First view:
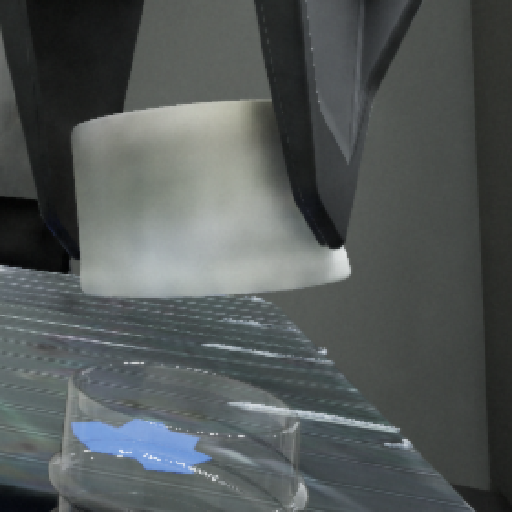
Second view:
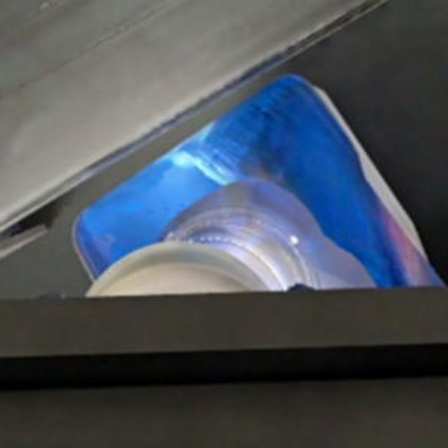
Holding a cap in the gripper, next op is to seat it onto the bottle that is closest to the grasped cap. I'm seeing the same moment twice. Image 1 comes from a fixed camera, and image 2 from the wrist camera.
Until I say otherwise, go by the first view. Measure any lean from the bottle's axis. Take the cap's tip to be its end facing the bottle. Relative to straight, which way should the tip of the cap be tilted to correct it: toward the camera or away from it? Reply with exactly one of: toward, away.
away

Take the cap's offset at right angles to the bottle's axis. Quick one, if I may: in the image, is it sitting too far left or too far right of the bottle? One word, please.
right

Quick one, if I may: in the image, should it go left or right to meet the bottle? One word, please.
left

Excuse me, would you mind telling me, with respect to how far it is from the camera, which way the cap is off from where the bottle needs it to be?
Too far from the camera

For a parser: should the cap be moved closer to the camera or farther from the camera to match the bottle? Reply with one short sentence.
It should be moved closer to the camera.

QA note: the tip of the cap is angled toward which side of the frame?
Right

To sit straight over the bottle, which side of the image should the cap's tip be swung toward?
Left
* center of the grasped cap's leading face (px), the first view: [212, 282]
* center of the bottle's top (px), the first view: [180, 392]
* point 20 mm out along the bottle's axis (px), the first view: [186, 252]
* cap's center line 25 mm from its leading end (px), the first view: [186, 119]
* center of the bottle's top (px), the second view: [210, 323]
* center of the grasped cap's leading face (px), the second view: [180, 363]
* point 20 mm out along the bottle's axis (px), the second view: [192, 351]
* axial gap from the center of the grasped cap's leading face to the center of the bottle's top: 16.0 mm
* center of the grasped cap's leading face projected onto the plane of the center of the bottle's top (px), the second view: [195, 339]
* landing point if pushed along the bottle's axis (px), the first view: [208, 394]

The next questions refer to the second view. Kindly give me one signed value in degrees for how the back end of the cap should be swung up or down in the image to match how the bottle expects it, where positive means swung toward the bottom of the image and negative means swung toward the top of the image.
+2°

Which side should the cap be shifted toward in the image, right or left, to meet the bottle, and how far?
Right, 3.0 mm

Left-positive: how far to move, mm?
-3.0 mm
